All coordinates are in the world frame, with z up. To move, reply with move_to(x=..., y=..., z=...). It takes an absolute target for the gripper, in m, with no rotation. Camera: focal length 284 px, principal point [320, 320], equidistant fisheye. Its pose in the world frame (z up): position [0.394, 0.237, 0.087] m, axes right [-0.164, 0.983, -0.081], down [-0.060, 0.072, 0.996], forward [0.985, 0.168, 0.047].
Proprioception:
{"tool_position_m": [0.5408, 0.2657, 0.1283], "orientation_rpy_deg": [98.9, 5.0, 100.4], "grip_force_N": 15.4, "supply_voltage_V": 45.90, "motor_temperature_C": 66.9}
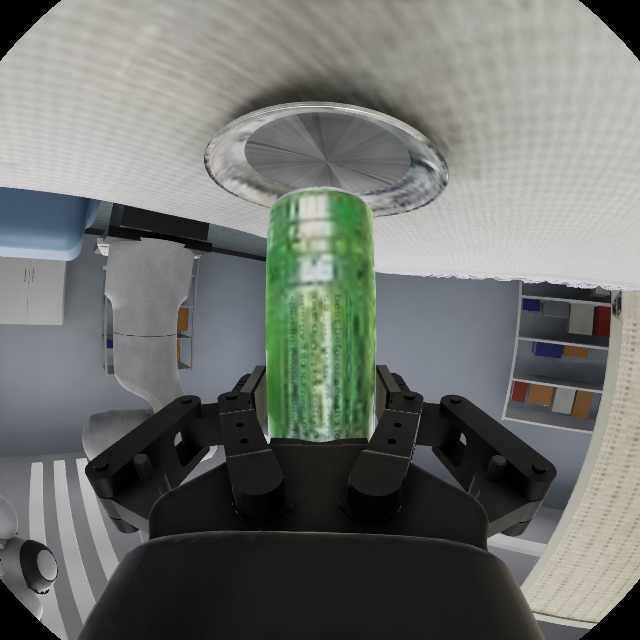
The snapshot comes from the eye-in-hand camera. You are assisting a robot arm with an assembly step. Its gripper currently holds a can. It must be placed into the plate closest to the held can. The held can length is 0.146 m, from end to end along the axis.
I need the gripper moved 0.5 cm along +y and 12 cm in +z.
move_to(x=0.5408, y=0.2707, z=0.2483)
